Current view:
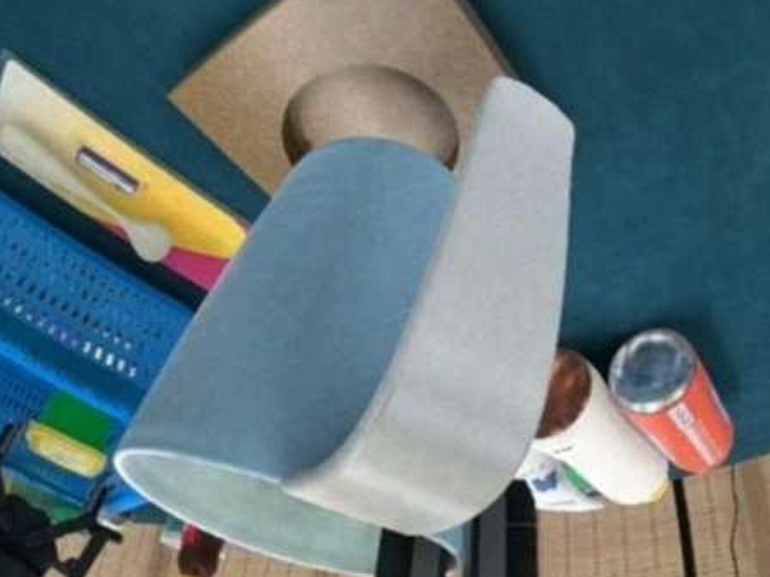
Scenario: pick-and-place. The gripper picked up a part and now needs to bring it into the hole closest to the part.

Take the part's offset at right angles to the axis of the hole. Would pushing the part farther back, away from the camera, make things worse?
No
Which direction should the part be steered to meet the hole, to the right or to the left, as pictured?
It should be steered to the left.
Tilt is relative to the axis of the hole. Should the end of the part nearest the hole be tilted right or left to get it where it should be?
left
